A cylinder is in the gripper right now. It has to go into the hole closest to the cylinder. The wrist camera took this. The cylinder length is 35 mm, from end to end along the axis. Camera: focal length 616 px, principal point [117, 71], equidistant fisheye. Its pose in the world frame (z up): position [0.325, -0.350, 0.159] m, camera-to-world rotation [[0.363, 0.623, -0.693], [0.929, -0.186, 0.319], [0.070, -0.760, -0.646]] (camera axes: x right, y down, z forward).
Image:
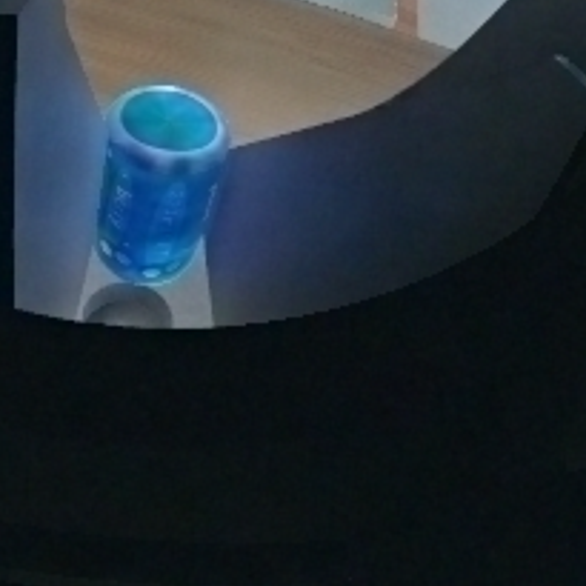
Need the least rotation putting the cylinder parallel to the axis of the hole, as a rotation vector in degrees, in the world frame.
[3, 3, 0]
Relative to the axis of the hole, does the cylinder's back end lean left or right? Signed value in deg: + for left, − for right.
-1
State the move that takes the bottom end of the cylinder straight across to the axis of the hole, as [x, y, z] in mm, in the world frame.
[0.3, -0.4, 0.0]
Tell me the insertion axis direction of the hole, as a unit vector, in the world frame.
[0.00, 0.00, -1.00]
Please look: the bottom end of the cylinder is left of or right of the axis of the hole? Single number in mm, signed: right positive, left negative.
0
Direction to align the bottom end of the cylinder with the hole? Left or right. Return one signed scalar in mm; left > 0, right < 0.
0
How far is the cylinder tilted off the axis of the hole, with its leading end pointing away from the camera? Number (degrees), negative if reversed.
-4
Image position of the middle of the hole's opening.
[128, 322]
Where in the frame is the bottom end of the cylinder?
[143, 246]
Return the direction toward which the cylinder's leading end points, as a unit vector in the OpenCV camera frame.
[-0.11, 0.80, 0.59]
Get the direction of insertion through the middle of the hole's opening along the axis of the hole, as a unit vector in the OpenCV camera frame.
[-0.07, 0.76, 0.65]
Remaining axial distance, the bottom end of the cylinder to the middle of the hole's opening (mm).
34 mm
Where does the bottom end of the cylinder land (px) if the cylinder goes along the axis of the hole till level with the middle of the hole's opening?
[128, 320]
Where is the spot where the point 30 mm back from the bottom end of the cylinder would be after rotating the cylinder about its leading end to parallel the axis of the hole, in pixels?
[161, 149]
